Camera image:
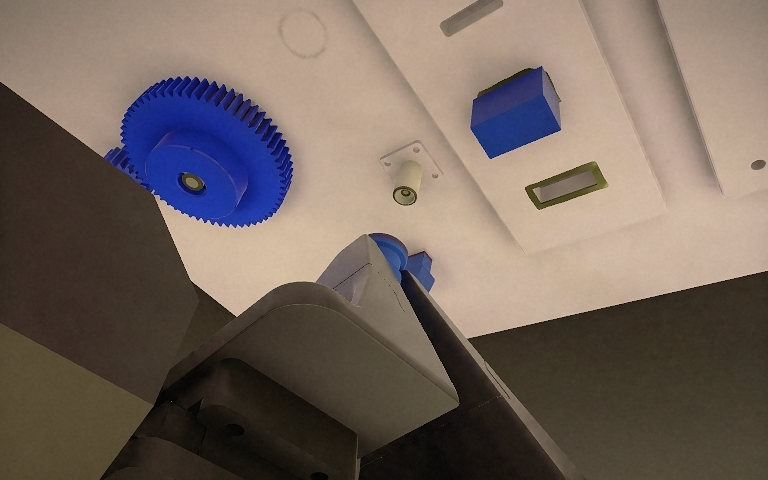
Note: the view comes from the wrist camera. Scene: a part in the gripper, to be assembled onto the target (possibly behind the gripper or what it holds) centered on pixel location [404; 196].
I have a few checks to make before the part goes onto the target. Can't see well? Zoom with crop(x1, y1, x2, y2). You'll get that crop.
crop(290, 90, 460, 260)
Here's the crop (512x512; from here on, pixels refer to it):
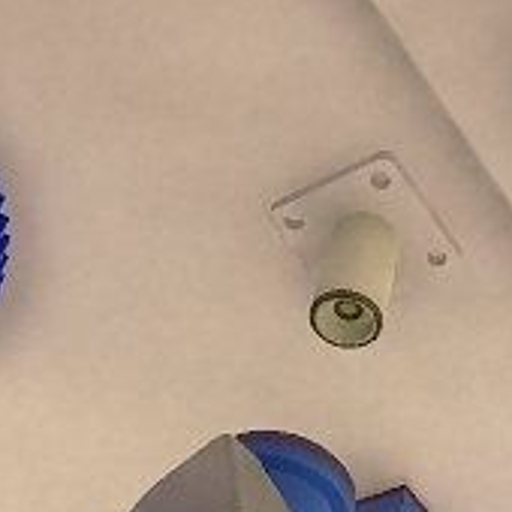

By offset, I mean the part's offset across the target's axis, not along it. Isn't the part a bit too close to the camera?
Yes

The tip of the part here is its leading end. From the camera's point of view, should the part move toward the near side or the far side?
Toward the far side.

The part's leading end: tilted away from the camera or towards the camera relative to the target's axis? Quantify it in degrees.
0 degrees

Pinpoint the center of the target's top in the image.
[345, 322]

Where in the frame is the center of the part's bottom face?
[282, 480]

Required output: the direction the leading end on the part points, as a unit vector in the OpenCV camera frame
[0.19, -0.70, 0.68]

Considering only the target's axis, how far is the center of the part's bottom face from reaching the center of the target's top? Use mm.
31.8 mm

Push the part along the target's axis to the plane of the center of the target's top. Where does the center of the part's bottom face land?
[335, 269]
